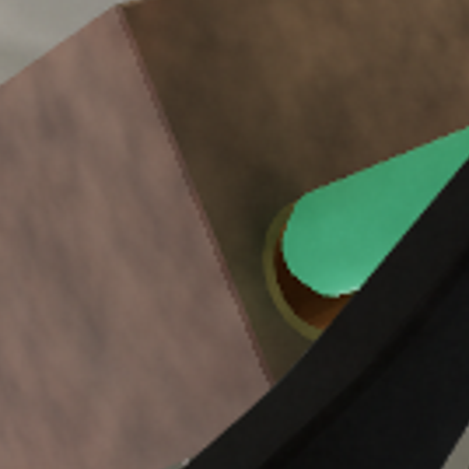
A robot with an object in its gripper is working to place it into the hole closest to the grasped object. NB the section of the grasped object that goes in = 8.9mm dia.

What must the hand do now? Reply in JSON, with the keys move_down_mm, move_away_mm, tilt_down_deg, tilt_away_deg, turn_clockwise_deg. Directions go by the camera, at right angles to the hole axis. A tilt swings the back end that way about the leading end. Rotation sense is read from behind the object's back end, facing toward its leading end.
{"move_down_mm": 2.0, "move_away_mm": 1.8, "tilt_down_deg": -5, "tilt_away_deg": -4, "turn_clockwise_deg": 0}
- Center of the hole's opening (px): [320, 269]
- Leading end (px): [304, 250]
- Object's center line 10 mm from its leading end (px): [390, 218]
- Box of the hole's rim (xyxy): [274, 211, 364, 329]
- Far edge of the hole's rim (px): [358, 250]
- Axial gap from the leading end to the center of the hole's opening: 1.1 mm
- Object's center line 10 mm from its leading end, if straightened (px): [381, 211]
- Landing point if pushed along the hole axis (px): [296, 254]
